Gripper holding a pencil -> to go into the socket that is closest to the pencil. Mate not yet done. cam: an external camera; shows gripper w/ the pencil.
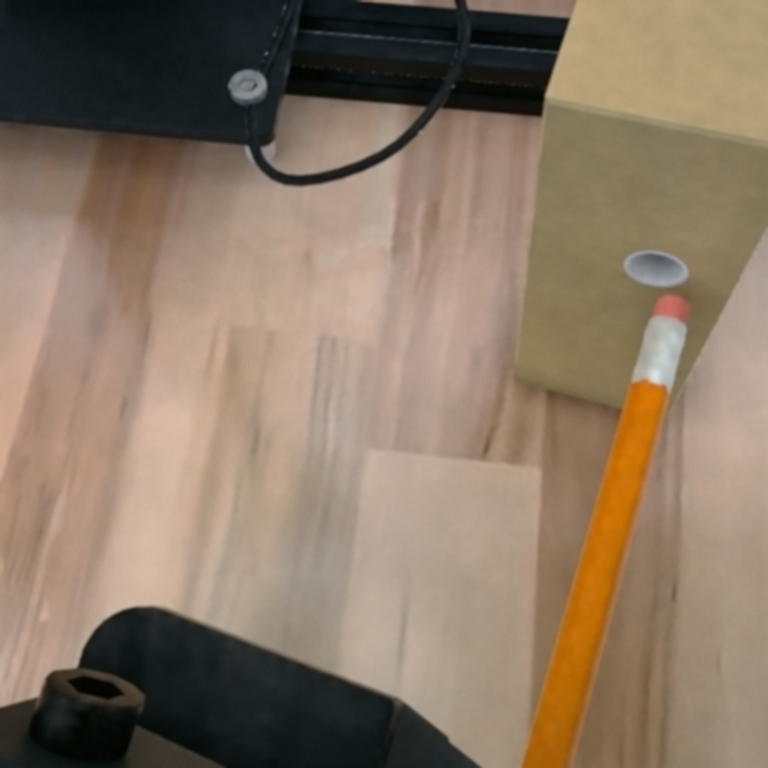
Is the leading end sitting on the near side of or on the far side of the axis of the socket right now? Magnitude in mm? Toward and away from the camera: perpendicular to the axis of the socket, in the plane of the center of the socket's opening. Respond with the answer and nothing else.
4.3 mm to the far side
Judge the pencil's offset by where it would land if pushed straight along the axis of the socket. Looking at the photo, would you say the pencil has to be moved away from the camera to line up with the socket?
No
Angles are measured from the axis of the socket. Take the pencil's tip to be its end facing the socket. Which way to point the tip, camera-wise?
Toward the camera.
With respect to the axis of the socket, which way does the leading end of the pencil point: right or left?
Right
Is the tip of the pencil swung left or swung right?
It's swung right.
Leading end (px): (674, 302)
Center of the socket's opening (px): (655, 269)
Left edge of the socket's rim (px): (627, 264)
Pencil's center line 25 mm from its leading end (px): (642, 417)
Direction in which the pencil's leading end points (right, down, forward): [0.35, -0.85, 0.39]
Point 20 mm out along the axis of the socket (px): (632, 362)
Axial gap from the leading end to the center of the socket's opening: 3.5 mm
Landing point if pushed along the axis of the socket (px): (677, 286)
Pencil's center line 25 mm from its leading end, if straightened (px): (645, 421)
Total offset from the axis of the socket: 6.3 mm
